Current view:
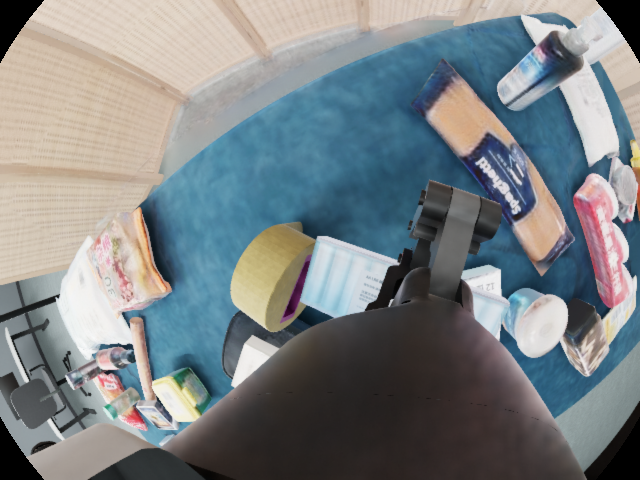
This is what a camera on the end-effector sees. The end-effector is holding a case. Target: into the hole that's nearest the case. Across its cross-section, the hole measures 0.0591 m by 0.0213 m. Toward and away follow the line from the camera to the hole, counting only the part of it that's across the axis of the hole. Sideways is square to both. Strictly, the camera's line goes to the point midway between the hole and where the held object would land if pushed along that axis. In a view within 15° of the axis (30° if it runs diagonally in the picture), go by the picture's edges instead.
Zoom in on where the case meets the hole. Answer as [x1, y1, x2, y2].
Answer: [210, 120, 430, 340]
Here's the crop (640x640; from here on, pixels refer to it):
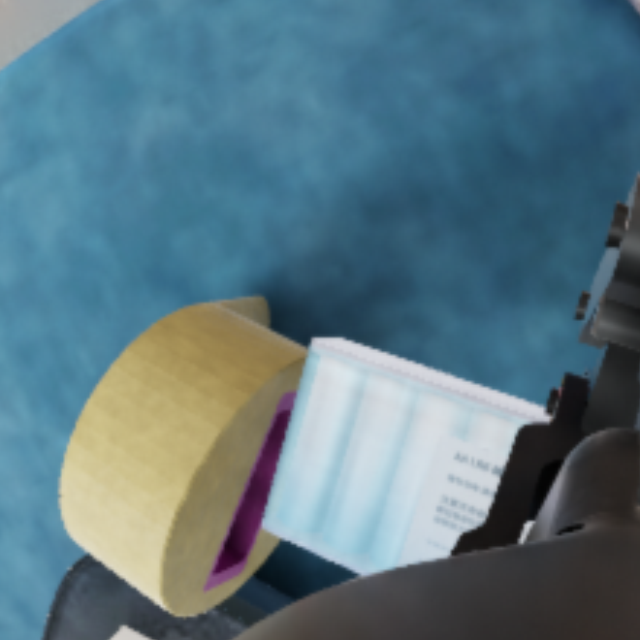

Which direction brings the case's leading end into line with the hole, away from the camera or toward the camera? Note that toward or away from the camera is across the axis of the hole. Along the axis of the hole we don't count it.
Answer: Away

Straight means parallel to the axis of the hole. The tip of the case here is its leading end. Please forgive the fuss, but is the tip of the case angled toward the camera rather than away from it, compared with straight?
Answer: No

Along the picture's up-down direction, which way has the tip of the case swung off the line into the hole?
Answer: Downward

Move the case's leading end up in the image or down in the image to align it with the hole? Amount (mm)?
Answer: Down, 20.6 mm

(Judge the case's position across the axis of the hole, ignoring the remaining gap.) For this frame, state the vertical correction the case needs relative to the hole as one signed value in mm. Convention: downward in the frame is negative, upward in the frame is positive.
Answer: -20.6 mm
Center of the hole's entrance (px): [259, 492]
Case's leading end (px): [296, 431]
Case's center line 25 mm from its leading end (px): [378, 465]
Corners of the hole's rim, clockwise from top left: [278, 411], [309, 406], [244, 560], [211, 576]
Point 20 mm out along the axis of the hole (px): [312, 523]
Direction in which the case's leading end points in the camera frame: [-0.85, -0.30, 0.42]
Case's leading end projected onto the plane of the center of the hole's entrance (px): [258, 410]
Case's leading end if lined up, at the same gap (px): [292, 511]
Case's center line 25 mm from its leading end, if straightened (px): [376, 475]
